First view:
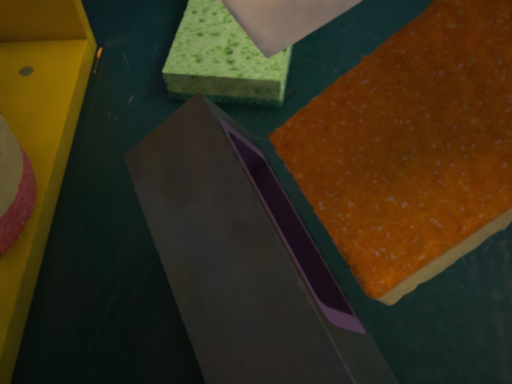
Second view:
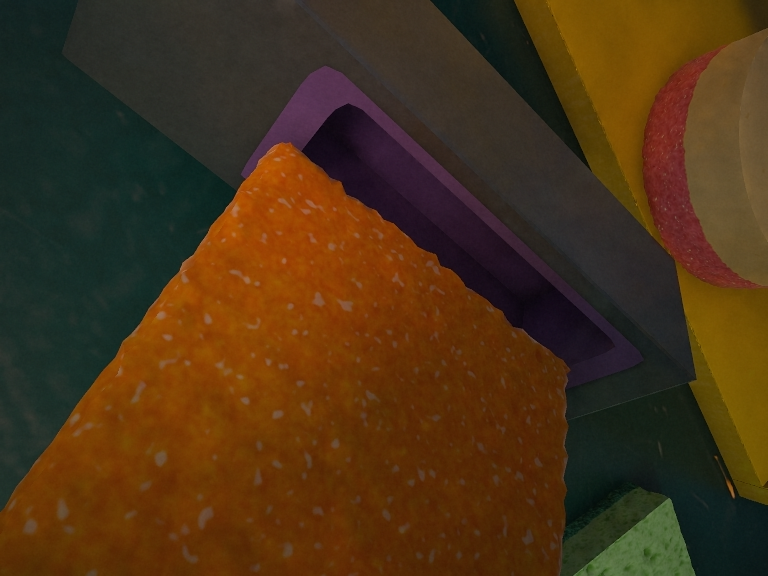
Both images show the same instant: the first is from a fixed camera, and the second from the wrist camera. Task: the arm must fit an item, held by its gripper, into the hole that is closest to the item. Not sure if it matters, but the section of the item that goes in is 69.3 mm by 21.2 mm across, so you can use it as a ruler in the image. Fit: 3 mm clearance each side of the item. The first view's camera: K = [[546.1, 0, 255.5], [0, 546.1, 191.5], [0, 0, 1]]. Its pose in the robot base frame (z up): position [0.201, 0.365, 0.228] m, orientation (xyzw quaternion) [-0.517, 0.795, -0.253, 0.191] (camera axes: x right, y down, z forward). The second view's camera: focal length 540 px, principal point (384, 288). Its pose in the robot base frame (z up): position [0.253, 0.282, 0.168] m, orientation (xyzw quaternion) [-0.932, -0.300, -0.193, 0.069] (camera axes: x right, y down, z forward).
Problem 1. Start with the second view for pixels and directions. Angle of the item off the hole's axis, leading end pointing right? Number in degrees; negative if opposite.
0
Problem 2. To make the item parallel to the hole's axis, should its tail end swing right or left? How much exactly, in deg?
0 degrees
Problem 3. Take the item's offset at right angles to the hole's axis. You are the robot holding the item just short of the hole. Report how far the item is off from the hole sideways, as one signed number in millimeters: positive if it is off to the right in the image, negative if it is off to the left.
-7.0 mm
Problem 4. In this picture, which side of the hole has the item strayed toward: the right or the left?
It has strayed toward the left.
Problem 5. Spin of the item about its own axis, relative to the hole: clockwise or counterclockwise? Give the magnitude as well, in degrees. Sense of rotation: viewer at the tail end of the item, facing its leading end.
counterclockwise, 2 degrees
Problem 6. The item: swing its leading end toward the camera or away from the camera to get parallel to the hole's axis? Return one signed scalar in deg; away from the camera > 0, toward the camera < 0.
1
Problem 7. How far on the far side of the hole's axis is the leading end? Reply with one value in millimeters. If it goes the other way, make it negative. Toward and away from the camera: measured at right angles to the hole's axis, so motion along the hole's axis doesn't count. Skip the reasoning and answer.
-2.7
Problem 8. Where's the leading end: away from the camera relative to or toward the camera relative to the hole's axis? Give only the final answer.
toward
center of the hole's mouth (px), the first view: (287, 218)
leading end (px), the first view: (322, 218)
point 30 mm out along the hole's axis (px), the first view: (358, 165)
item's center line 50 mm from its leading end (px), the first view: (450, 123)
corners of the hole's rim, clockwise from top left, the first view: (225, 128), (263, 158), (355, 318), (320, 303)
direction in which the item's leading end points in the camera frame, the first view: [-0.77, 0.60, 0.23]
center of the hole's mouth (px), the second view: (449, 268)
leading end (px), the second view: (407, 284)
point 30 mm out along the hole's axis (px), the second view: (419, 388)
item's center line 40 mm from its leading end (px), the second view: (343, 483)
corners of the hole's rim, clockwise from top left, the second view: (347, 96), (620, 346), (518, 386), (268, 186)
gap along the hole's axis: 10.3 mm
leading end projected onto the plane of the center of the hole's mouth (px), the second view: (418, 249)
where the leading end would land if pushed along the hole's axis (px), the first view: (298, 236)
